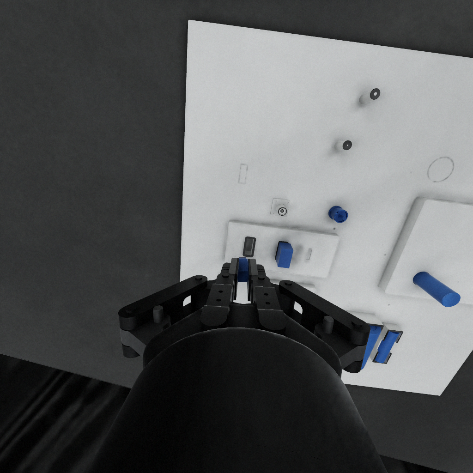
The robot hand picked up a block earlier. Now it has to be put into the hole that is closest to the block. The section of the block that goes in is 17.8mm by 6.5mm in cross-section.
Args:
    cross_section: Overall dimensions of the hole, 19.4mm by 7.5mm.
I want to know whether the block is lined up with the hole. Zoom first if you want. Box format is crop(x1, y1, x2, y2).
crop(180, 200, 280, 300)
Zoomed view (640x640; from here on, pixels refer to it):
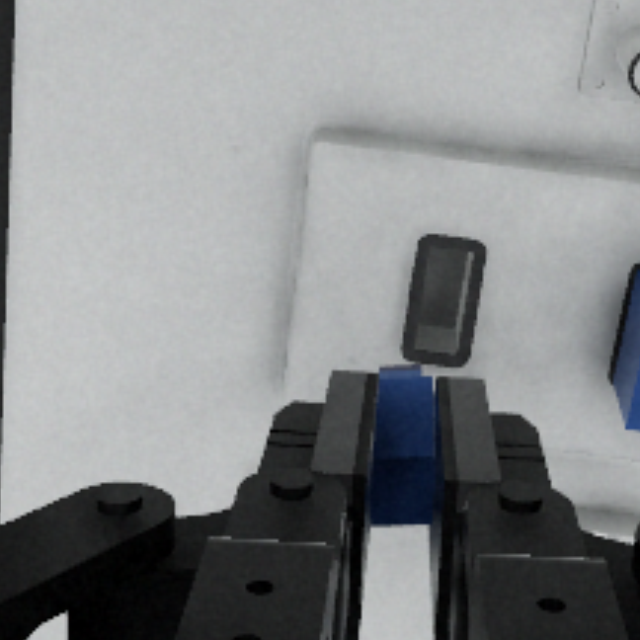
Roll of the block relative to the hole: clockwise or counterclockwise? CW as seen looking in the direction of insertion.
counterclockwise
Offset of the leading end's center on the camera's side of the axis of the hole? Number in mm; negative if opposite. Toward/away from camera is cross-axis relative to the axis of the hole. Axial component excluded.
-7.4
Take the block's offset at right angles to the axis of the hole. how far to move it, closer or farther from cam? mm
closer, 7.4 mm
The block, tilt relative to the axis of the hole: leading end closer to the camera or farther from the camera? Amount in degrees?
farther, 9°
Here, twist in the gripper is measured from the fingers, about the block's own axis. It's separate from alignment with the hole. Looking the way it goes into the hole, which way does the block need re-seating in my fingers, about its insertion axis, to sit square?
Clockwise
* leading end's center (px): (403, 421)
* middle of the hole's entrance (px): (443, 302)
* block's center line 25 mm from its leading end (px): (402, 487)
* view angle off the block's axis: 20°
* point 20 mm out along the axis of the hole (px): (445, 355)
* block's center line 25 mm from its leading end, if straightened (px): (400, 512)
